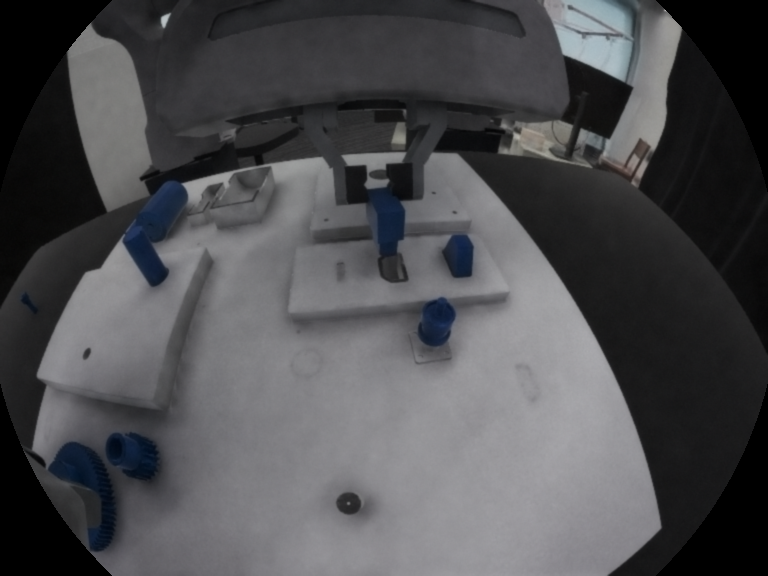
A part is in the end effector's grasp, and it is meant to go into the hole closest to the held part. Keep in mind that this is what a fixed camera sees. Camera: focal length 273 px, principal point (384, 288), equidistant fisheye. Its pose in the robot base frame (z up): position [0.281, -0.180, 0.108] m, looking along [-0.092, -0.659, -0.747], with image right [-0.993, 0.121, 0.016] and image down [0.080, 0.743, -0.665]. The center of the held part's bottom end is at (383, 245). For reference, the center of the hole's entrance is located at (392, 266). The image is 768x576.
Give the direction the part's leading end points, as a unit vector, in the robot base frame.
[0.01, -0.04, -1.00]

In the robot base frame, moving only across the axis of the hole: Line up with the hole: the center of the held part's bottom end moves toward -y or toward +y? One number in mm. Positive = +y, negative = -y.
1

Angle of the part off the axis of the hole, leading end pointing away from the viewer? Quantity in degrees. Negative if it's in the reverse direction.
2.1

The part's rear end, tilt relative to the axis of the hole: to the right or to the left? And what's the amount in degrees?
1.1 degrees right

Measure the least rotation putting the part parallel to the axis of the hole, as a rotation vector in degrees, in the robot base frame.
[2, 1, 0]

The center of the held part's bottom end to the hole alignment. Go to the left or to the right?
Right

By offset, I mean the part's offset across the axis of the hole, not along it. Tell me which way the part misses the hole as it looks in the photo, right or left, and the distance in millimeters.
Left, 5 millimeters
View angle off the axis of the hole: 46.2 degrees
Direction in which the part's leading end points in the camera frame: [-0.03, 0.64, 0.77]
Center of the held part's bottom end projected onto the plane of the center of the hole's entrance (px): (383, 266)
